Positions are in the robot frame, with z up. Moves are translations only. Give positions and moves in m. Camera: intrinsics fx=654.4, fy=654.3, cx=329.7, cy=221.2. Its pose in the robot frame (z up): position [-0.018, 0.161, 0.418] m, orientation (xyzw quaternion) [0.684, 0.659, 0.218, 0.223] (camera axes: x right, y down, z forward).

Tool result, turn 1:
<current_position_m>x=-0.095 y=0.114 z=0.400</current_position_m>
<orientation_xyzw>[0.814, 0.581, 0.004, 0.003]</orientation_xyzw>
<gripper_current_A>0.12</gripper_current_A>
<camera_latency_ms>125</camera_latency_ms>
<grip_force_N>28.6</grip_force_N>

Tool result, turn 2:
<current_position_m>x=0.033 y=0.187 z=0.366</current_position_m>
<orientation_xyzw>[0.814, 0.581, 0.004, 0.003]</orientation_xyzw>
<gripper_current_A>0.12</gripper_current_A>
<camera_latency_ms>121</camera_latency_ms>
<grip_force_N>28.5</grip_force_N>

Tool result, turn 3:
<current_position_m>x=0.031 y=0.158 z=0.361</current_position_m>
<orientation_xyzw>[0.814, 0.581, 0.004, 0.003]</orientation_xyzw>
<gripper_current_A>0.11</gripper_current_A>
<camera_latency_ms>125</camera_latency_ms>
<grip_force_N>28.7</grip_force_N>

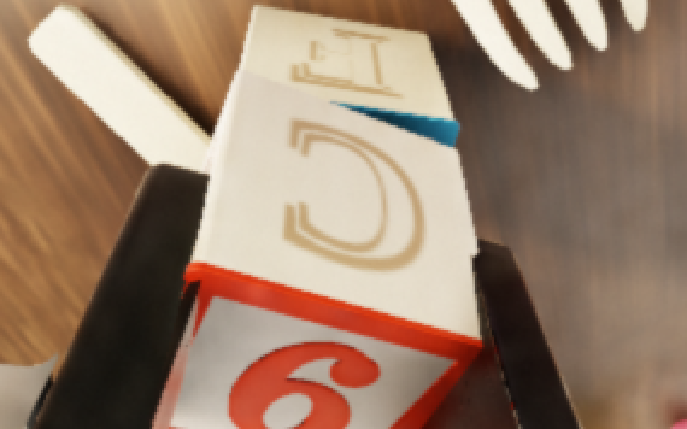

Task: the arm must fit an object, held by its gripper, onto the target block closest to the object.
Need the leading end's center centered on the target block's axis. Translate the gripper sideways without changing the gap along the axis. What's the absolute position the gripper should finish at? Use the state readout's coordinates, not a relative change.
x=0.033 y=0.161 z=0.361
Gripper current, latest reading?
0.11 A
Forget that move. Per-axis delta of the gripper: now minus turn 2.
x=-0.002 y=-0.029 z=-0.005
